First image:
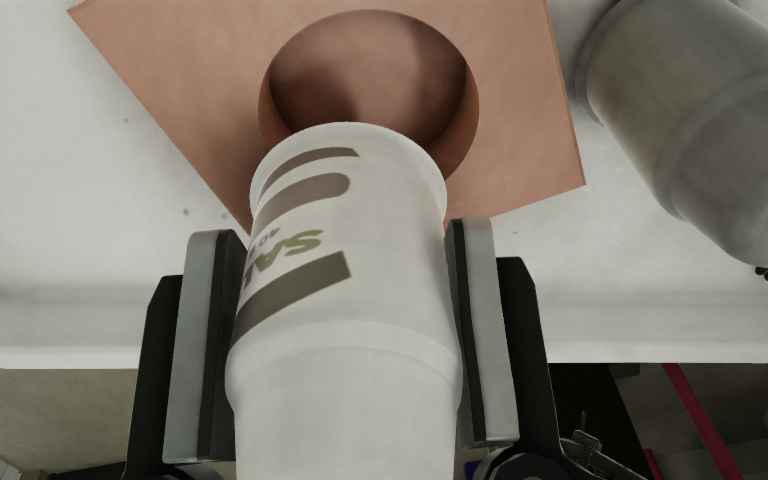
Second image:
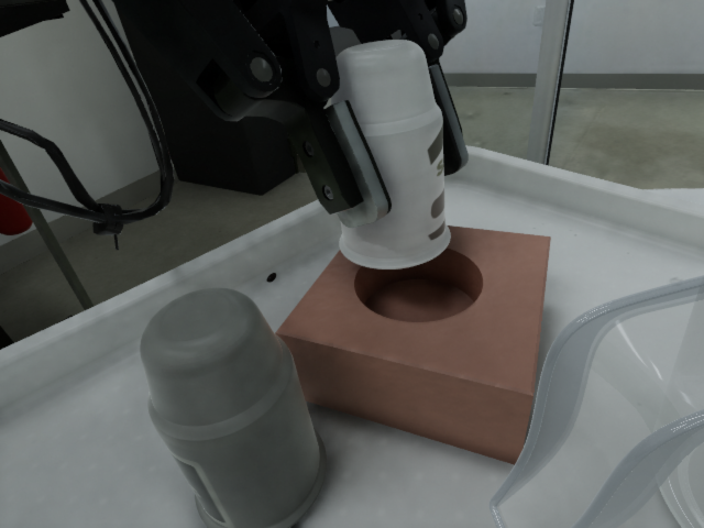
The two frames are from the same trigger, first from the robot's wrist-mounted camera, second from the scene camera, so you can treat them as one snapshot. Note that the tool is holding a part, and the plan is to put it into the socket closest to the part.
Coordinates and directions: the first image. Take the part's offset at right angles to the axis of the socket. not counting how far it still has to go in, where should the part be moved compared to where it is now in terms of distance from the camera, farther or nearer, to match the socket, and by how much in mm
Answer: nearer, 15.9 mm
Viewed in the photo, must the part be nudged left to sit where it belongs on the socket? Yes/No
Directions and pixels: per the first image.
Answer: No
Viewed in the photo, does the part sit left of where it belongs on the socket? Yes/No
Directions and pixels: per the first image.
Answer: Yes
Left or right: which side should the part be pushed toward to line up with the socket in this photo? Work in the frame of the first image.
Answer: right
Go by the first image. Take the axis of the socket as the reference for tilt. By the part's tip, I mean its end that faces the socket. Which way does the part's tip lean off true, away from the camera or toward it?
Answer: Toward
